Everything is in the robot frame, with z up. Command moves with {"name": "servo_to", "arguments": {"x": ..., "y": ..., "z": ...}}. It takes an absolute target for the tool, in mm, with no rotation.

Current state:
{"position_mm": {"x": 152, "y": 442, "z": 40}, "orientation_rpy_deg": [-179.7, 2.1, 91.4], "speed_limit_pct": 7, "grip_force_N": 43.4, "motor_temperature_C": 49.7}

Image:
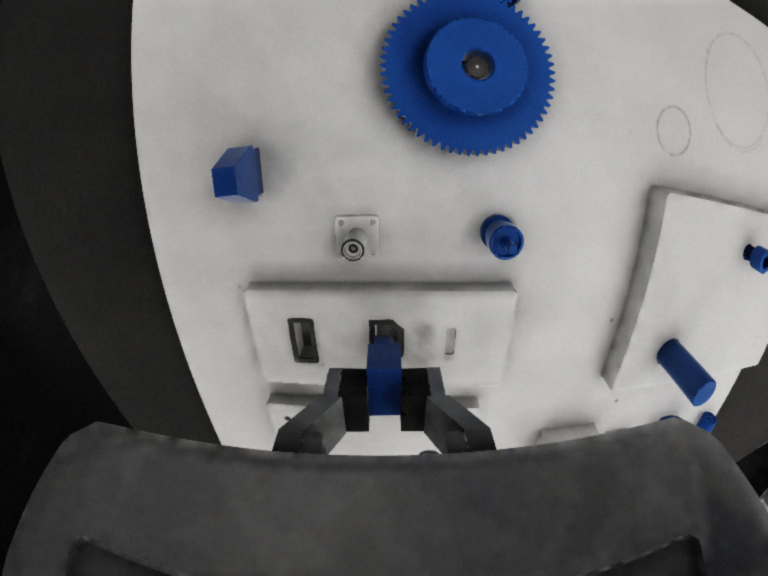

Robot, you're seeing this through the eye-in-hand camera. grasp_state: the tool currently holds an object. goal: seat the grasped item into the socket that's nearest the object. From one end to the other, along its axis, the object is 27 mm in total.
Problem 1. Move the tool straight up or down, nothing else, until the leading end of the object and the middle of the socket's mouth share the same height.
{"name": "servo_to", "arguments": {"x": 152, "y": 442, "z": 33}}
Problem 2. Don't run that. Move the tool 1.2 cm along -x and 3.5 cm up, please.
{"name": "servo_to", "arguments": {"x": 140, "y": 442, "z": 75}}
